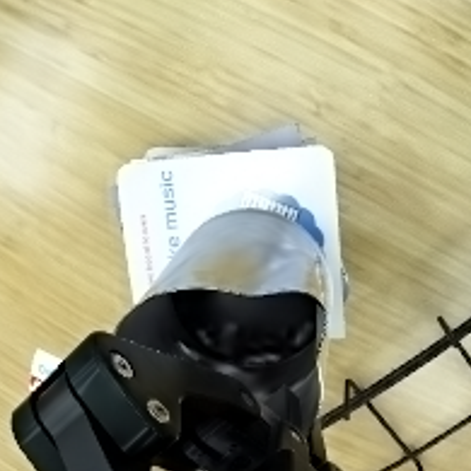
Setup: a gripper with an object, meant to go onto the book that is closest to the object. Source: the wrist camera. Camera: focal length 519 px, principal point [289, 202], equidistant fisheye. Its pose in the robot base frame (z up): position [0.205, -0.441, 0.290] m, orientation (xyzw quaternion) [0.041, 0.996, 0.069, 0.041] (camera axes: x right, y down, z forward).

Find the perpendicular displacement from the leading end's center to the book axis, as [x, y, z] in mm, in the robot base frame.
[8.2, -17.1, 0.0]
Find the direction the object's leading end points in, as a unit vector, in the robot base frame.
[0.00, -0.03, -1.00]
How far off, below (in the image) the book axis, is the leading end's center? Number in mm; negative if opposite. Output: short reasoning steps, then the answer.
Leading end at [249, 290], book at [228, 253]
Gap along the axis ≈ 2.9 mm
Pushed straight on, it lands at [250, 288]
Its miss has a component of 34.5 px down in the image
Scale that way ≈ 2.12 px/mm
Offset = 34.5 / 2.12 = 16.3 mm
So: 16.3
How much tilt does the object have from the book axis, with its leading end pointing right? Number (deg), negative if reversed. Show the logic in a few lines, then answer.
Leading end at [249, 290]
50 mm back along its center line: [229, 335]
If it were straight, that would be at [228, 332]
The difference has a component of 0.6 px right
At about 2.73 px/mm, that's 0.6 / 2.73 = 0.2 mm
Its tail end leans asin(0.2 / 50) = 0° that way
So: 0
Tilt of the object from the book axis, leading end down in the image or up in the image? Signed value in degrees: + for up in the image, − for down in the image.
1
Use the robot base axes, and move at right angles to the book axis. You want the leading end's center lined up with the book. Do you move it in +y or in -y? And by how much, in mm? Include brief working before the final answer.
Move right ≈ -9.7 mm, along [-1.00, 0.09, 0.00]
Move down in the image ≈ -16.3 mm, along [0.09, 1.00, 0.00]
y: -9.7 × 0.09 + -16.3 × 1.0 = -17.2 mm
So: -y, 17.2 mm
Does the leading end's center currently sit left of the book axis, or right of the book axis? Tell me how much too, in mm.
Right, 9.7 mm
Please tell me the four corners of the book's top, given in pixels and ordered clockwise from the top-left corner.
[114, 164], [333, 144], [346, 339], [140, 346]
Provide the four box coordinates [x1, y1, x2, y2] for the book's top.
[114, 144, 346, 346]
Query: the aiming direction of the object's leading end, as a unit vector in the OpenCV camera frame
[0.07, -0.17, 0.98]
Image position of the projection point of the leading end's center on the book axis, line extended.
[227, 254]
